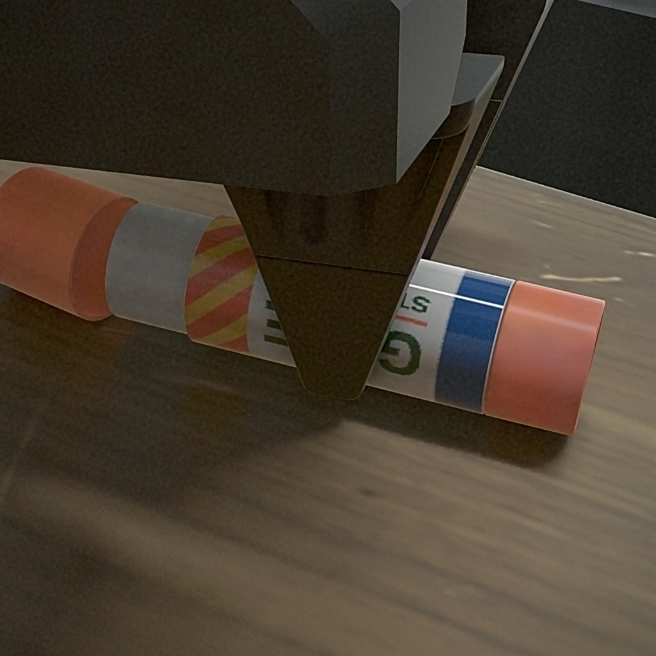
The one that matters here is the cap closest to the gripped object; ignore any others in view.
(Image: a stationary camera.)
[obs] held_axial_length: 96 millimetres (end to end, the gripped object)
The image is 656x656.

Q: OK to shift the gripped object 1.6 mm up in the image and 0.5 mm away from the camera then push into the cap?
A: Not yet. That move goes the wrong way. Tilt the gripped object's back end 7° down in the image and 10° toward the camera, pivoting on its leading end. Move the gripped object 1.6 mm down in the image and 0.5 mm away from the camera. Then push it straight in.
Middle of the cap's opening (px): [111, 259]
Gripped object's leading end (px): [131, 259]
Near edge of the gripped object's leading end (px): [109, 249]
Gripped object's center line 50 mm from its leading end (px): [360, 314]
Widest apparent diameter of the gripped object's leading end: 118 px
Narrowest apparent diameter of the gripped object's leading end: 46 px
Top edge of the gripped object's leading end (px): [146, 202]
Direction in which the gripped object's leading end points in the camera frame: [-0.95, -0.23, 0.22]
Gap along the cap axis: 5.0 mm
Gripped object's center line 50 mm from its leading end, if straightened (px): [339, 339]
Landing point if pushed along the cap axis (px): [112, 252]
